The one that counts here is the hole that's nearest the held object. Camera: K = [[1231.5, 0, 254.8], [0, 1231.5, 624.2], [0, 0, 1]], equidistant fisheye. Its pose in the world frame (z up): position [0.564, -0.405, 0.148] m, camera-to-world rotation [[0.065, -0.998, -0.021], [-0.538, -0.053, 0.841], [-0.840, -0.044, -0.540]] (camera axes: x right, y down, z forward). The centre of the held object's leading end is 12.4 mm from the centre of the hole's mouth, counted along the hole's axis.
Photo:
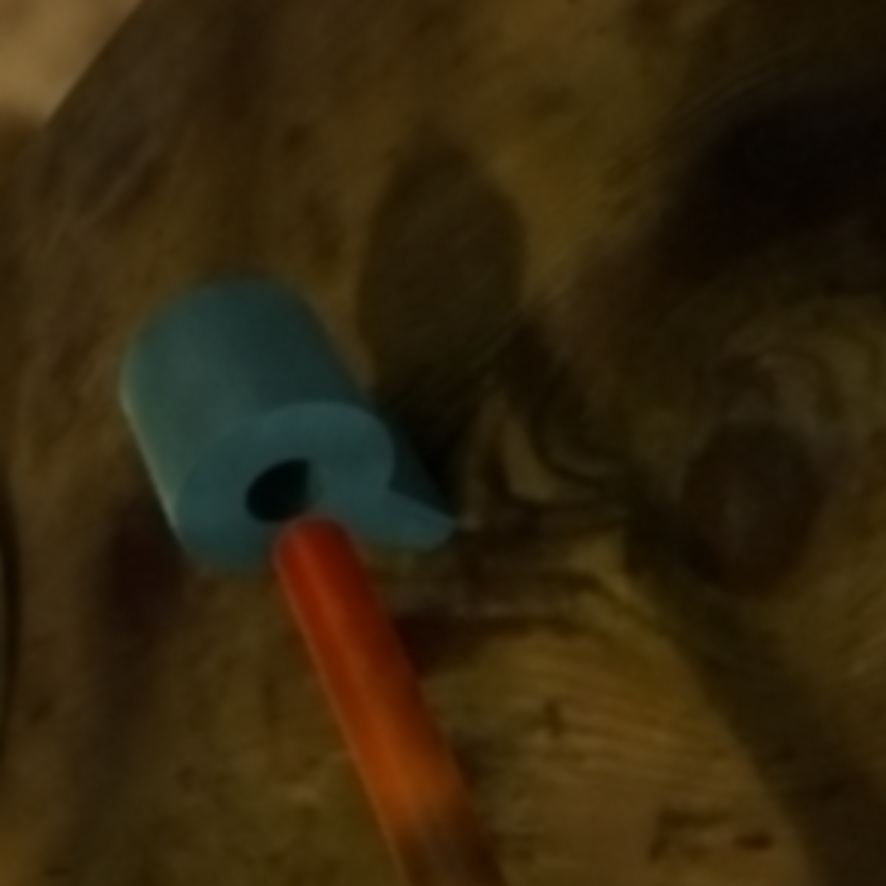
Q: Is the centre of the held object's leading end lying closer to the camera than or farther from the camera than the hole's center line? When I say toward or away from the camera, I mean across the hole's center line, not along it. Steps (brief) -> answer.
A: Leading end at (307,536), hole at (286,491)
Gap along the axis ≈ 12.4 mm
Pushed straight in, it lands at (279,480)
Its miss has a component of 13.0 px closer to the camera
Scale that way ≈ 4.06 px/mm
Offset = 13.0 / 4.06 = 3.2 mm
Final answer: Closer
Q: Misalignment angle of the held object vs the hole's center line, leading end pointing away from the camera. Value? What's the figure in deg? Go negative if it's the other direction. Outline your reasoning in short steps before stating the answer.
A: Leading end at (307,536)
50 mm back along its center line: (427,814)
If it were straight, that would be at (442,812)
The difference has a component of 4.0 px closer to the camera
At about 3.05 px/mm, that's 4.0 / 3.05 = 1.3 mm
Its rear end leans asin(1.3 / 50) = 1° that way, so its leading end points farther from the camera
Final answer: 1
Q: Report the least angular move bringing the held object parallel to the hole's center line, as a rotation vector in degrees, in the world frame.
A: [2, -2, 1]
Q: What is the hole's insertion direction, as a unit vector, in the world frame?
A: [0.72, 0.70, 0.00]
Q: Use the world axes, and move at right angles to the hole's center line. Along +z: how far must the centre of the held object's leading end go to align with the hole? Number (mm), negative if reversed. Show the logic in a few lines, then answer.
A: Move right ≈ 0.3 mm, along [0.50, -0.52, -0.69]
Move farther from the camera ≈ 3.2 mm, along [-0.48, 0.50, -0.72]
z: 0.3 × -0.69 + 3.2 × -0.72 = -2.5 mm
Final answer: -2.5
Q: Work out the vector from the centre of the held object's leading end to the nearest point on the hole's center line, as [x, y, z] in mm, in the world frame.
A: [-1.4, 1.4, -2.5]
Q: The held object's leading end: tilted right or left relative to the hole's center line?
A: Right
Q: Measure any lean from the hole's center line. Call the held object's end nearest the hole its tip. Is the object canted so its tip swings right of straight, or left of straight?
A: Right
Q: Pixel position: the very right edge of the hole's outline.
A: (326,471)
